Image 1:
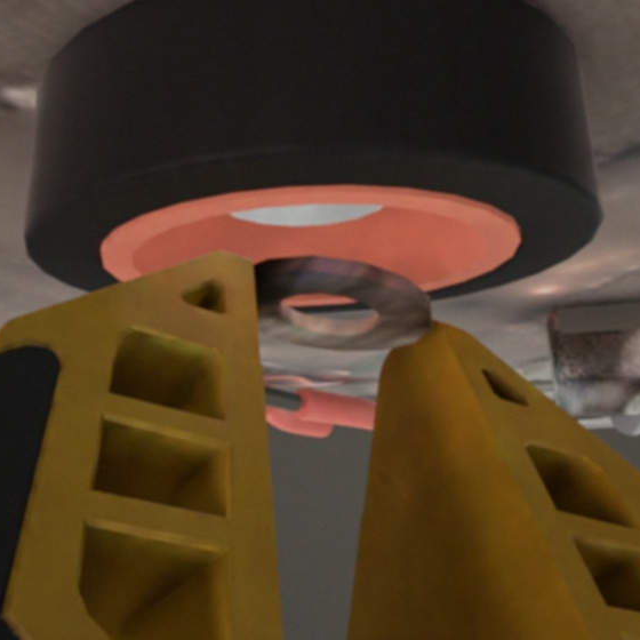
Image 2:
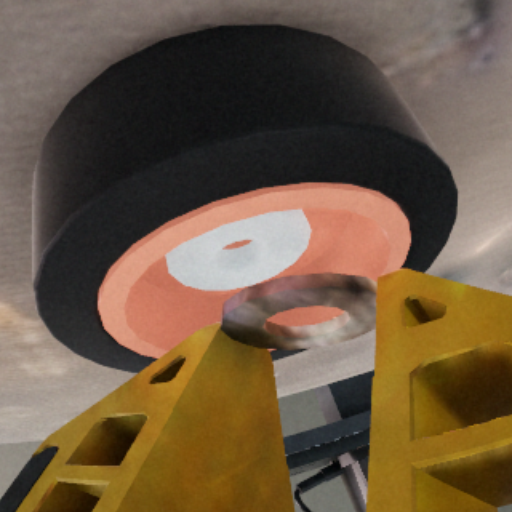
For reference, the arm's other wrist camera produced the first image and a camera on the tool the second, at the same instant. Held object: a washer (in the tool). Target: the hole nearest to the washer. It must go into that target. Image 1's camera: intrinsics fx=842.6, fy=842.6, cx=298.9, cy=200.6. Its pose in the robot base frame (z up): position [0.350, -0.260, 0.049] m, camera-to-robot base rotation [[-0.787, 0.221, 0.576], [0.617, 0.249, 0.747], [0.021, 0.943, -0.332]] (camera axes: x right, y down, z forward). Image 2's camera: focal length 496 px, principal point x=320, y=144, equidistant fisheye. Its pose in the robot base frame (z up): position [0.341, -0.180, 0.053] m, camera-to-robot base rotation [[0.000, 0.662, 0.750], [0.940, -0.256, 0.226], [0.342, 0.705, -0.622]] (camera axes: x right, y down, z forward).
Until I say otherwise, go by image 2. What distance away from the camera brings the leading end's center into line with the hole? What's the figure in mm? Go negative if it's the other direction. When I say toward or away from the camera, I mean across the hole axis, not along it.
-1

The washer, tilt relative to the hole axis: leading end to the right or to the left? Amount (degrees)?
13 degrees right
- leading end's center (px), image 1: x=330, y=300
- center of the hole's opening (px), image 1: x=305, y=261
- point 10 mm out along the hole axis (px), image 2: x=282, y=355
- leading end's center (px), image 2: x=305, y=311
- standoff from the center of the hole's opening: 4 mm
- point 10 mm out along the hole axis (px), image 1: x=307, y=340
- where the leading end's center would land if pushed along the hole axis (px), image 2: x=296, y=288
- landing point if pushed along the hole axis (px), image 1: x=329, y=270
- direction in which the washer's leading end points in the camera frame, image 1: [0.13, -0.86, 0.49]
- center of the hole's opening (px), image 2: x=262, y=297

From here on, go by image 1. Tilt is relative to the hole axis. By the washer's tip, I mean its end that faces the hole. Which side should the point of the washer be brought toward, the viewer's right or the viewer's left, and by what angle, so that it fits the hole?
The viewer's left, 8°

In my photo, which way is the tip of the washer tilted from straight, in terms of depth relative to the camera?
Away from the camera

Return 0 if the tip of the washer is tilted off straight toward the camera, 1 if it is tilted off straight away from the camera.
1

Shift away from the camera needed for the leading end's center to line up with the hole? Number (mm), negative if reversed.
-5

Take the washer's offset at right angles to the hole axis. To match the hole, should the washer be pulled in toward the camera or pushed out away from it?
Pulled in
